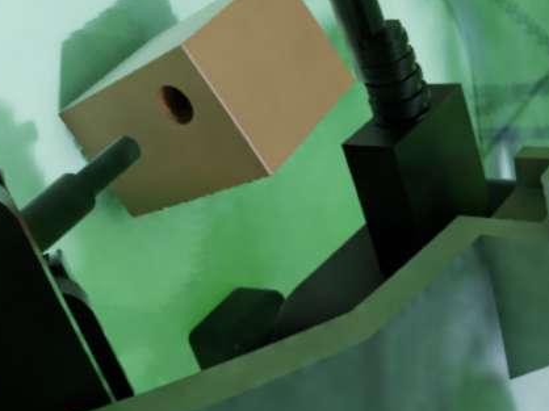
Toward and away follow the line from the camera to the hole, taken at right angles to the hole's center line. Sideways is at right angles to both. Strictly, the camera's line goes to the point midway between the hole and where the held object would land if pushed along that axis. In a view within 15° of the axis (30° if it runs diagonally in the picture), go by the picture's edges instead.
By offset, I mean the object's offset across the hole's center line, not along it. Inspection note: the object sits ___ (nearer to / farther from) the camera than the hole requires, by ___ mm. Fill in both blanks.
Nearer to, 2 mm

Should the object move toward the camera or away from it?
away

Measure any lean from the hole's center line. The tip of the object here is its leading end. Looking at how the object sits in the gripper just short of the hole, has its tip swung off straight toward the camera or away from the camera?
Its tip has swung 6° away from the camera.
